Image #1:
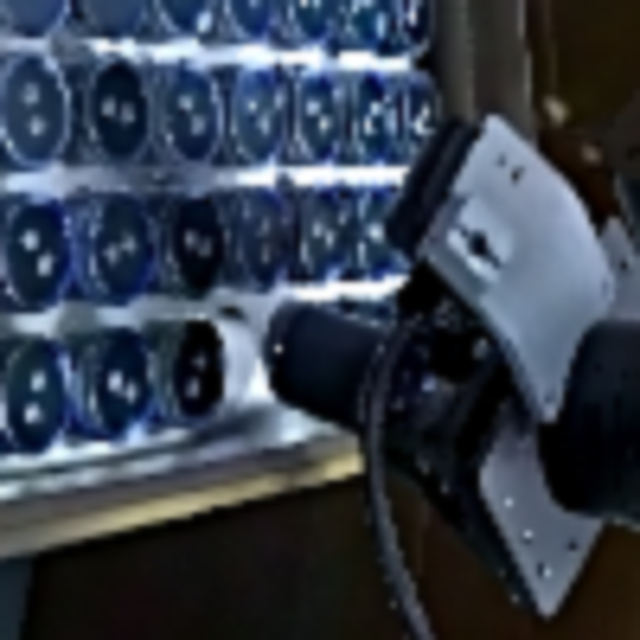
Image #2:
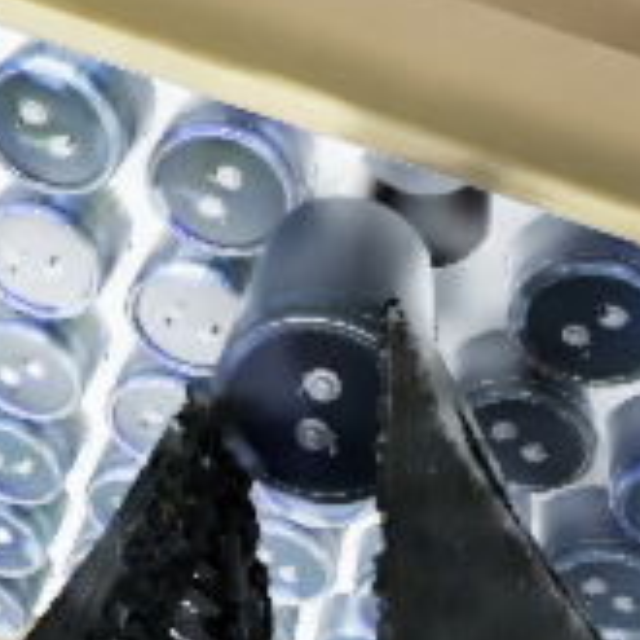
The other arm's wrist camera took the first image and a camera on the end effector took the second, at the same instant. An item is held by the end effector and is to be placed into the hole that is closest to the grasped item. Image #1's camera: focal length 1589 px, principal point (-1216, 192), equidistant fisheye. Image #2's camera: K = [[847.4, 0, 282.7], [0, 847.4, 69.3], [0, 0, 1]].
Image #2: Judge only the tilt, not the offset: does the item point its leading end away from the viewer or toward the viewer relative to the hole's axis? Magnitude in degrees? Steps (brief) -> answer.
Leading end at (345, 272)
50 mm back along its center line: (317, 414)
If it were straight, that would be at (303, 461)
The difference has a component of 43.2 px toward the viewer
At about 3.92 px/mm, that's 43.2 / 3.92 = 11.0 mm
Its rear end leans asin(11.0 / 50) = 13° that way, so its leading end points away from the viewer
Answer: away, 13 deg
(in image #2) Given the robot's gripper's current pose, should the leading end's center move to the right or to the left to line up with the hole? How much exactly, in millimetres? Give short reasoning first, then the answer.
Leading end at (345, 272), hole at (413, 209)
Gap along the axis ≈ 27.4 mm
Pushed straight in, it lands at (361, 200)
Its miss has a component of 52.7 px to the left
Scale that way ≈ 4.01 px/mm
Offset = 52.7 / 4.01 = 13.1 mm
Answer: right, 13.1 mm
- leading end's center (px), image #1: (300, 354)
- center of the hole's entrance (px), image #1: (227, 361)
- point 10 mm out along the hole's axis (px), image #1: (247, 362)
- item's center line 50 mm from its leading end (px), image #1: (402, 393)
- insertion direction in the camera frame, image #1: [-0.03, 0.03, 1.00]
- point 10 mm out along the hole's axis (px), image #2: (410, 234)
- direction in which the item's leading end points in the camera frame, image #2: [0.17, -0.25, 0.95]
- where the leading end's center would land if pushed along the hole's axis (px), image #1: (245, 350)
